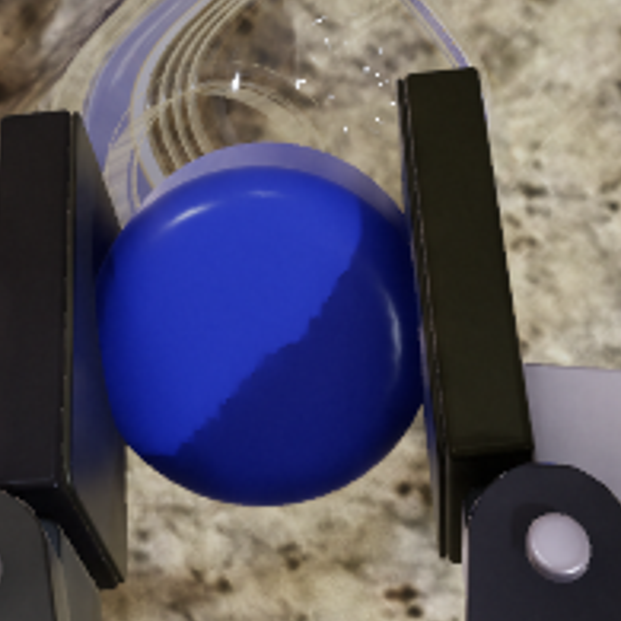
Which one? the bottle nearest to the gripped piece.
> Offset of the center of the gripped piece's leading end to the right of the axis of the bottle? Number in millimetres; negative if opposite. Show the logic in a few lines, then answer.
Leading end at [269, 300], bottle at [204, 201]
Gap along the axis ≈ 31.1 mm
Pushed straight on, it lands at [308, 246]
Its miss has a component of 104.1 px right
Scale that way ≈ 8.33 px/mm
Offset = 104.1 / 8.33 = 12.5 mm
Answer: 12.5
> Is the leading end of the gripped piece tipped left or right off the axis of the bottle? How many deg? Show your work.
Leading end at [269, 300]
20 mm back along its center line: [257, 351]
If it were straight, that would be at [235, 349]
The difference has a component of 22.5 px right
At about 11.64 px/mm, that's 22.5 / 11.64 = 1.9 mm
Its back end leans asin(1.9 / 20) = 5° that way, so its leading end points left
Answer: Left, 5°
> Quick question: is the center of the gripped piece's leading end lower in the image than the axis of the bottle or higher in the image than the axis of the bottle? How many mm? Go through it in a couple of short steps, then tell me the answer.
Leading end at [269, 300], bottle at [204, 201]
Gap along the axis ≈ 31.1 mm
Pushed straight on, it lands at [308, 246]
Its miss has a component of 42.7 px toward the bottom of the picture
Scale that way ≈ 8.34 px/mm
Offset = 42.7 / 8.34 = 5.1 mm
Answer: Lower, 5.1 mm
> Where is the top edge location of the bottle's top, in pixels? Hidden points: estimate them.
[203, 92]
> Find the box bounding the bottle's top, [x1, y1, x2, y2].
[100, 94, 309, 304]
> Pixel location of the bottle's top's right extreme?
[311, 203]
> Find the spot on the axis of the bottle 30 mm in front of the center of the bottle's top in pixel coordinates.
[146, 244]
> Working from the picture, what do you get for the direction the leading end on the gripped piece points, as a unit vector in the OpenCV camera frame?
[0.05, -0.20, 0.98]
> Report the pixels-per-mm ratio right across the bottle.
8.3
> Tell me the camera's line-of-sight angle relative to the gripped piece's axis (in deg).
13°
